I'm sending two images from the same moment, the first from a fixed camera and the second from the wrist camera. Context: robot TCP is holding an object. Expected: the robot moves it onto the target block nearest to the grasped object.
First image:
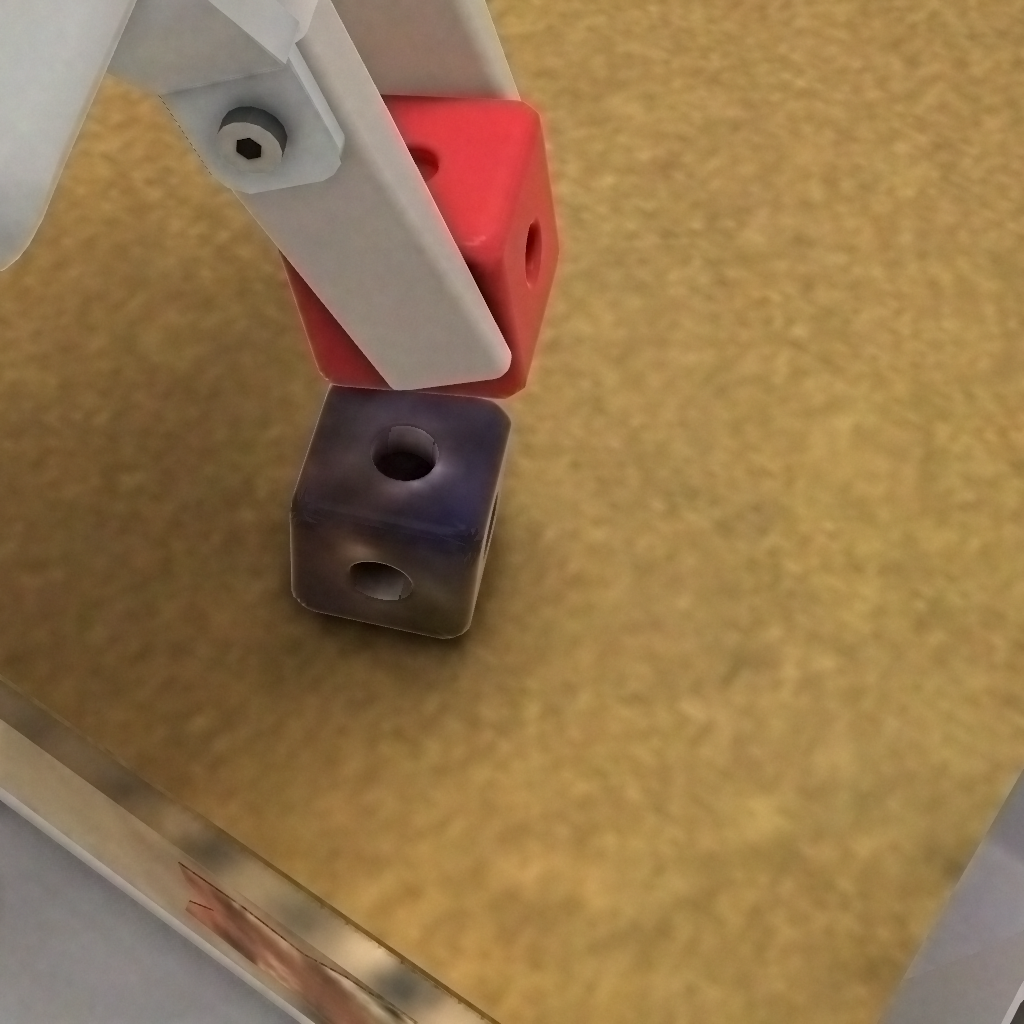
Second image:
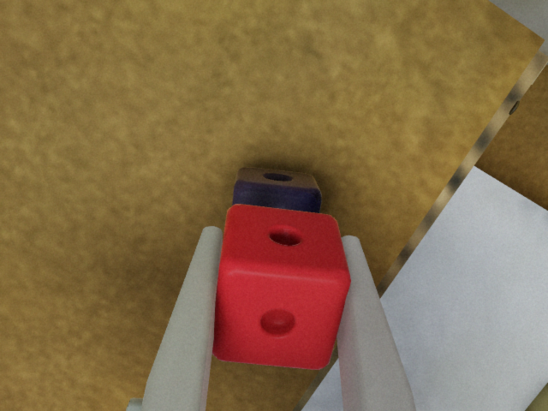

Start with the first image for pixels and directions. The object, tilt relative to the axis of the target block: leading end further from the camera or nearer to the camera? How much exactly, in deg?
nearer, 1°
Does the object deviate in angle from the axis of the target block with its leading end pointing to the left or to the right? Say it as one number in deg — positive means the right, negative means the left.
12
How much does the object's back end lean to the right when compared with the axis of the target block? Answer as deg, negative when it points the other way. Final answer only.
-12
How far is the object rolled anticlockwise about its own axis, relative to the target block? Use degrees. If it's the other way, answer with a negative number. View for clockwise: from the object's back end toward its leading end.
-1
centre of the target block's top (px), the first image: (404, 451)
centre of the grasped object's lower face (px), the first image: (444, 320)
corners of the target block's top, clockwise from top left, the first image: (337, 363), (512, 399), (476, 544), (290, 505)
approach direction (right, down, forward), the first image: [-0.09, 0.57, 0.82]
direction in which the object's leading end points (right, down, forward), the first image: [0.13, 0.59, 0.80]
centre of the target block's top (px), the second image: (273, 230)
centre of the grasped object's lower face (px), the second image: (275, 251)
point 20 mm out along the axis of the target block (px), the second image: (275, 248)
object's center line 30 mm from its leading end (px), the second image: (277, 315)
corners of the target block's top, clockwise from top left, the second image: (235, 184), (321, 193), (310, 273), (227, 265)
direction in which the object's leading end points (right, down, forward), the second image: [-0.01, -0.48, 0.88]
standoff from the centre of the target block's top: 35.8 mm
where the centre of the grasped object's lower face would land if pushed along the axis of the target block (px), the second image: (273, 217)
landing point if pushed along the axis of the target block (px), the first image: (432, 454)
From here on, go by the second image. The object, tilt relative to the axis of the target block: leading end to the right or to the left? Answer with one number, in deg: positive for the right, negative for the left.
1
